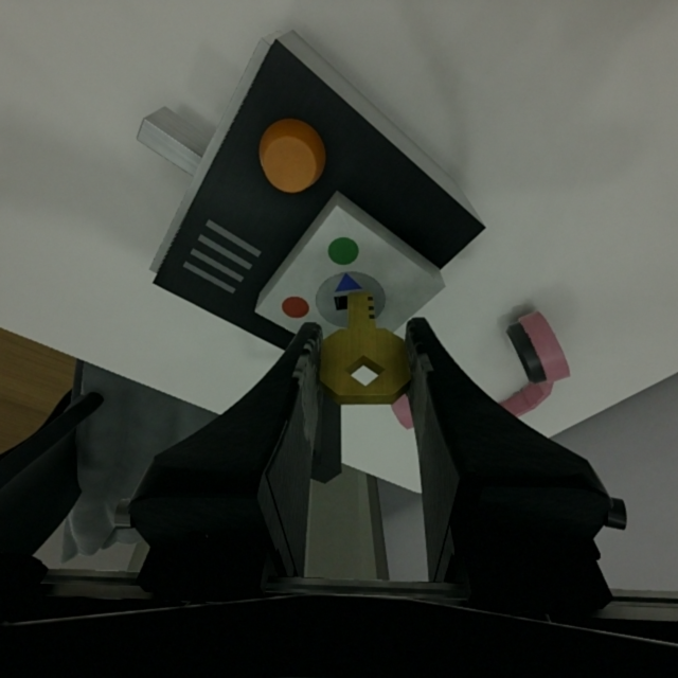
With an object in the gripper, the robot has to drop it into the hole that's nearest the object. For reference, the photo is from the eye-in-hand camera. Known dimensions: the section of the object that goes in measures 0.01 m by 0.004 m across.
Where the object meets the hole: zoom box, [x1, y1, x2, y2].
[310, 220, 430, 340]
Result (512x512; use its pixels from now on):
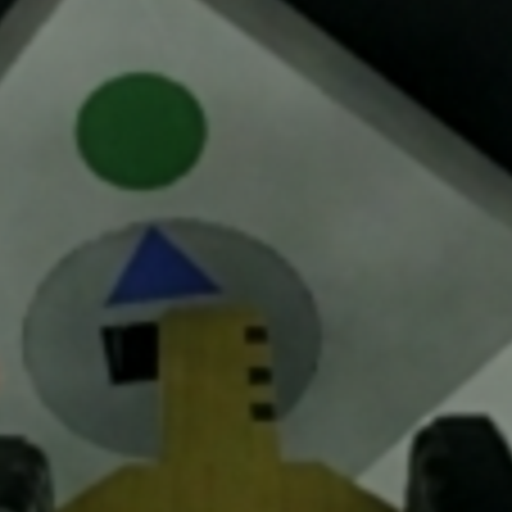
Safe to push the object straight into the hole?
Not yet. Roll the object 7 deg counterclockwise, as seen from its back end. Shift the object 4.0 mm left and 7.9 mm to the far side. Then slide it straight in.
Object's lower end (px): (210, 313)
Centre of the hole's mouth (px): (171, 348)
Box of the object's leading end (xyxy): [162, 299, 259, 327]
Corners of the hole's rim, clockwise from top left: (107, 331), (228, 316), (234, 365), (116, 379)
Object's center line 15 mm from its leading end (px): (216, 413)
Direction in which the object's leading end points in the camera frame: [0.01, -0.68, 0.74]
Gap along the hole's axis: 5.4 mm
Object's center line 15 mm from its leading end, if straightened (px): (217, 412)
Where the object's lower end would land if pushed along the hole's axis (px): (208, 280)
